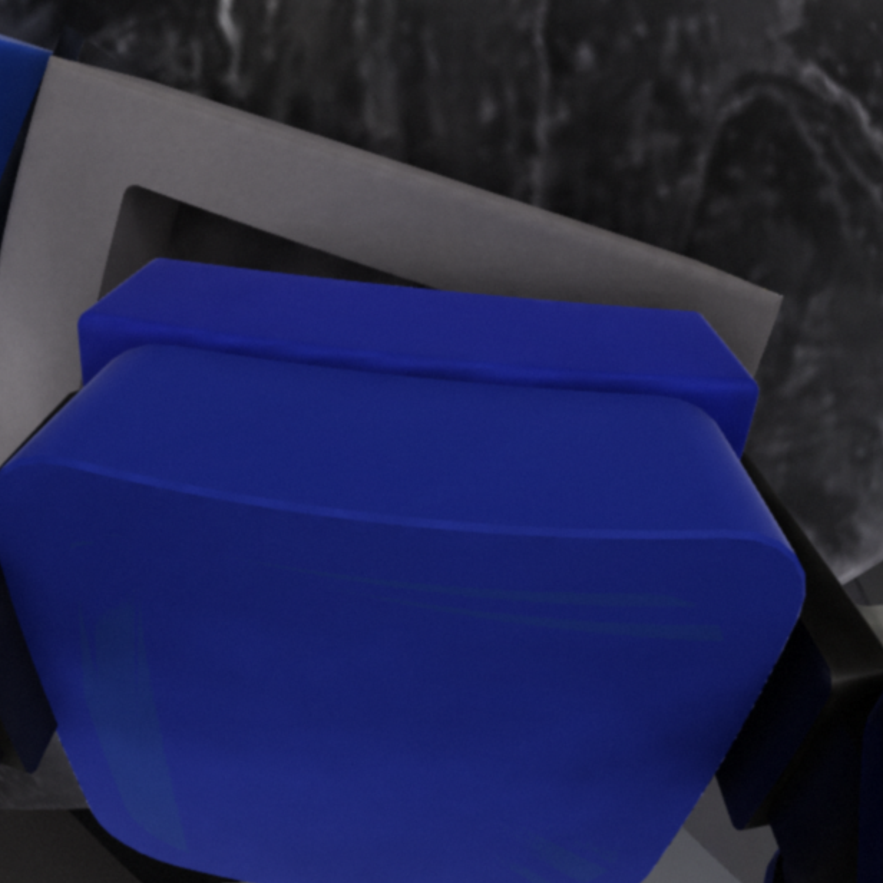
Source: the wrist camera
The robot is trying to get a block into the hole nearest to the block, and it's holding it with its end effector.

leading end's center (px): [404, 522]
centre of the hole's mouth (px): [289, 487]
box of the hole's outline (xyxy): [51, 181, 603, 713]
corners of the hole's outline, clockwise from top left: [127, 181], [603, 341], [444, 713], [51, 575]
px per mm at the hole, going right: 7.4
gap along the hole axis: 6.6 mm
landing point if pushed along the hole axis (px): [406, 499]
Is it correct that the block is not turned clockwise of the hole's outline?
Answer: Yes
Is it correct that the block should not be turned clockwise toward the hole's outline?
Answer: No
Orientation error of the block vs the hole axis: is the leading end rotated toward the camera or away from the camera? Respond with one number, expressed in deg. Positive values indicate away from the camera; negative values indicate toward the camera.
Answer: -9
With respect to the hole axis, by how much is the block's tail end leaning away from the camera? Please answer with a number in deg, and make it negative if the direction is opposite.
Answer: 9
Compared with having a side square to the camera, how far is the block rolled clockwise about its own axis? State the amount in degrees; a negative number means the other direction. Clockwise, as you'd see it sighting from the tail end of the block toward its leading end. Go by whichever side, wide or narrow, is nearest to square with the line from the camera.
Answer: -2
